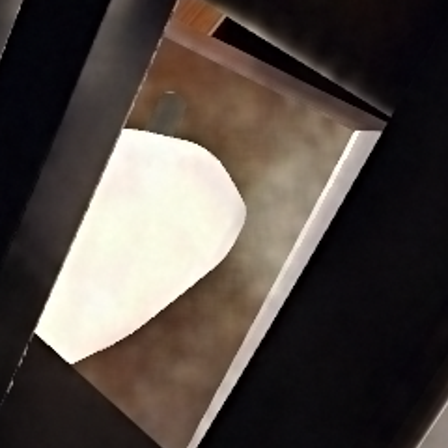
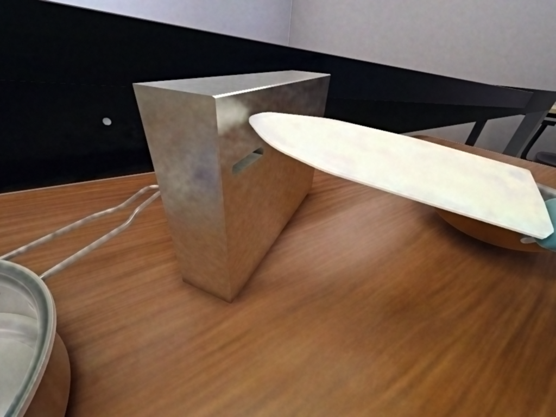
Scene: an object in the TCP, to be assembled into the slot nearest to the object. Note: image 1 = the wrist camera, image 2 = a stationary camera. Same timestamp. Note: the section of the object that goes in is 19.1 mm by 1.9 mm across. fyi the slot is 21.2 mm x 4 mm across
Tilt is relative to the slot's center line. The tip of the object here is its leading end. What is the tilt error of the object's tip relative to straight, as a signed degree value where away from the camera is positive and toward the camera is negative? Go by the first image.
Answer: -12°
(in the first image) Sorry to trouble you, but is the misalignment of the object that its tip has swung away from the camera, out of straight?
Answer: No
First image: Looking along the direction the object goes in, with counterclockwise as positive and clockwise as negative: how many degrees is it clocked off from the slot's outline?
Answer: 18°
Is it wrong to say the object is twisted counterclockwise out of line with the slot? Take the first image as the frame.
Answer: No
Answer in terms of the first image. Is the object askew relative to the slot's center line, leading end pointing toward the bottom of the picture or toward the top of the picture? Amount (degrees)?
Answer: 1° up
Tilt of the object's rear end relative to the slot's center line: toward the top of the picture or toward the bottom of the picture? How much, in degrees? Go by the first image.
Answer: 1° down
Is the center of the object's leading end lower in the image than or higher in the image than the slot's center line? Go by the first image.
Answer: lower
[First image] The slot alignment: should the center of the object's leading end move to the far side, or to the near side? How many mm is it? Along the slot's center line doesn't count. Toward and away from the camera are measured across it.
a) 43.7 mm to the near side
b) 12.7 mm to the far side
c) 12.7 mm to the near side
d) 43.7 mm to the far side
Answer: b
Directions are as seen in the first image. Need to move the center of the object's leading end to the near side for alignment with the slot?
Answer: no
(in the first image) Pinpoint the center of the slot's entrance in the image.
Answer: [140, 172]
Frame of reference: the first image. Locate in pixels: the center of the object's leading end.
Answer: [241, 216]
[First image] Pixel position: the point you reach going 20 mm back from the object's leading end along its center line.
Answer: [146, 231]
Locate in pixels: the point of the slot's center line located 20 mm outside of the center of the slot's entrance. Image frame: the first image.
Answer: [72, 175]
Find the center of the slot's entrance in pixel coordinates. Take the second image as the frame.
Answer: [249, 159]
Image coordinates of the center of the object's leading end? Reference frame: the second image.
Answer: [249, 117]
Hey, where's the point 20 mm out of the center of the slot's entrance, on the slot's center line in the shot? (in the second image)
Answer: [305, 173]
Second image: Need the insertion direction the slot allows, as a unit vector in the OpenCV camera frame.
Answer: [-0.91, -0.28, 0.30]
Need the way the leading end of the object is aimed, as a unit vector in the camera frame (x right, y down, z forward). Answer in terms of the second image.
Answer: [-0.93, -0.34, 0.10]
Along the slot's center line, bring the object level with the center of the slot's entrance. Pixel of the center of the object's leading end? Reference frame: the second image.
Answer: [246, 117]
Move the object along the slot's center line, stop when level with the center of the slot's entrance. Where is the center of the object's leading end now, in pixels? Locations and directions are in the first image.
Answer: [244, 215]
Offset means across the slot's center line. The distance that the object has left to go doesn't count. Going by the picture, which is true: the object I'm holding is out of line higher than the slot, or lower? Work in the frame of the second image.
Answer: higher
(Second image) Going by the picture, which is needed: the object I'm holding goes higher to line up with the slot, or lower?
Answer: lower
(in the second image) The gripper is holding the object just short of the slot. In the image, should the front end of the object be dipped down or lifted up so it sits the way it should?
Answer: down
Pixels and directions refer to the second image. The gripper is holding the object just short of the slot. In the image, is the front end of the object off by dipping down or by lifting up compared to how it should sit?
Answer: up
